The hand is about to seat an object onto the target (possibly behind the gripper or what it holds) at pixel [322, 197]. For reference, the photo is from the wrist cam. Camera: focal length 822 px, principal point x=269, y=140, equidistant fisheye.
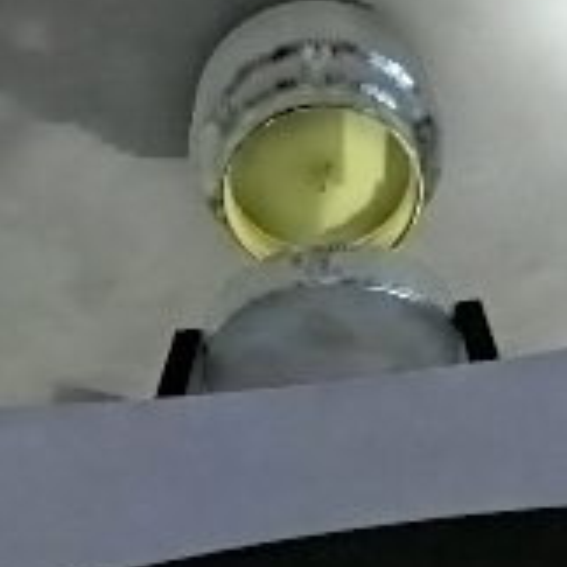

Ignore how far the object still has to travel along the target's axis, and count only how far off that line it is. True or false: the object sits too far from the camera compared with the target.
True
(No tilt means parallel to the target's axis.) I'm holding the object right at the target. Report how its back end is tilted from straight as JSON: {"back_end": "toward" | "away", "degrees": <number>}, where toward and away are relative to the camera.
{"back_end": "away", "degrees": 11}
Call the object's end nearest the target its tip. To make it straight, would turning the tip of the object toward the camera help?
No
